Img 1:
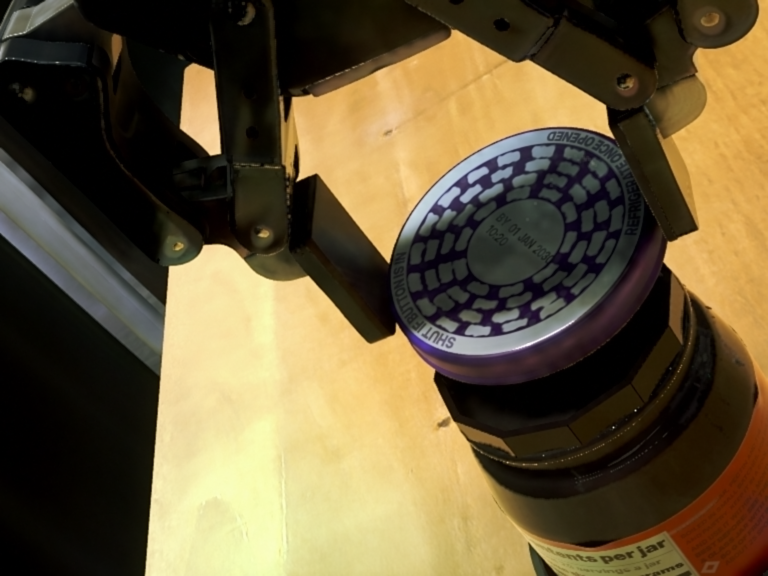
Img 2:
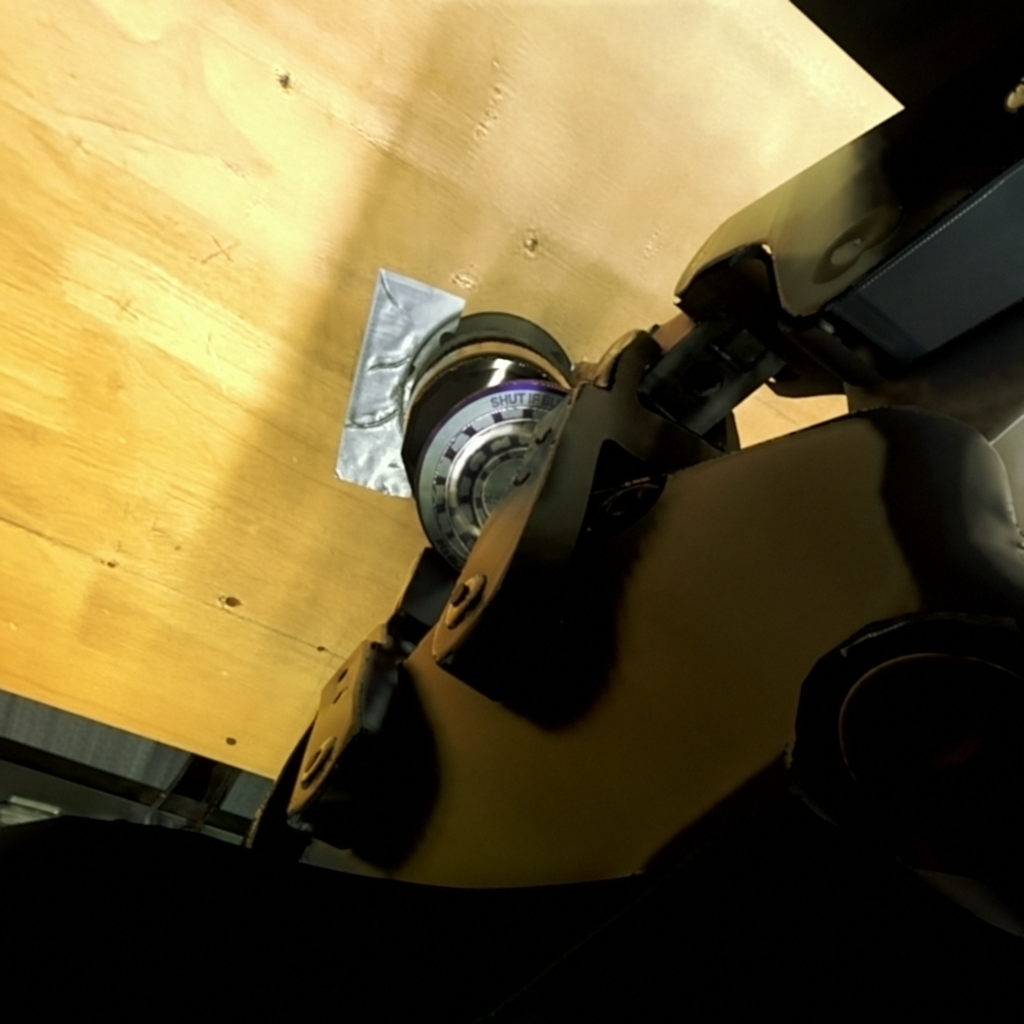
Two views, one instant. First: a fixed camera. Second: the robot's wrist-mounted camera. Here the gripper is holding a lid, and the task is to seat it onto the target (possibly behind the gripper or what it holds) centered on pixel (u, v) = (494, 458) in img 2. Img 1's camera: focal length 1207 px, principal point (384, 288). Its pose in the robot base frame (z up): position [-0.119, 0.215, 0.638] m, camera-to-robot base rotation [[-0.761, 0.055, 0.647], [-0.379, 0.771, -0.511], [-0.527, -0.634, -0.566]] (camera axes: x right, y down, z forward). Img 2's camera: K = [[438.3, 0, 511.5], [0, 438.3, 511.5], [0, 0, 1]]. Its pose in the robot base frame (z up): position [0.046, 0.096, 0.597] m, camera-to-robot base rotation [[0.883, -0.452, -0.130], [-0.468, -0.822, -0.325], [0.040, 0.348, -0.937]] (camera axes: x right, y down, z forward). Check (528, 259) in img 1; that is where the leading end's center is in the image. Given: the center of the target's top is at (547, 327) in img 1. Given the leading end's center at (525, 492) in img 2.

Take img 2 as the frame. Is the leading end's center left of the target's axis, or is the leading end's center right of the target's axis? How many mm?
Right, 8 mm
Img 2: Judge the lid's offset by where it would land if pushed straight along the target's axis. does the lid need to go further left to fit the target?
yes
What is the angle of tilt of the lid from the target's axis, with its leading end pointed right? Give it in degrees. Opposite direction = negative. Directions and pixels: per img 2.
7
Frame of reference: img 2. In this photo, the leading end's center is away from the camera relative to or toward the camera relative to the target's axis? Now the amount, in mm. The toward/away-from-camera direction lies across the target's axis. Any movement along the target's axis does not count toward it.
Away, 10 mm
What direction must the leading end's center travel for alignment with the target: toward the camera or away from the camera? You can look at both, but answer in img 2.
Toward
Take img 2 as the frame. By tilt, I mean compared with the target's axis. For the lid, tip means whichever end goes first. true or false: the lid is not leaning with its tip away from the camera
false
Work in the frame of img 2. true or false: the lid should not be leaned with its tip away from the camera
true
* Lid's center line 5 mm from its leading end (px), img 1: (519, 247)
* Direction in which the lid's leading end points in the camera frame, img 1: [0.49, 0.55, 0.68]
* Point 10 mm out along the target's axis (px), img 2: (494, 465)
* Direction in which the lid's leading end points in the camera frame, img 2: [0.09, -0.30, 0.95]
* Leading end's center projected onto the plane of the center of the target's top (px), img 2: (523, 483)
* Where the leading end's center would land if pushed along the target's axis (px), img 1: (547, 287)
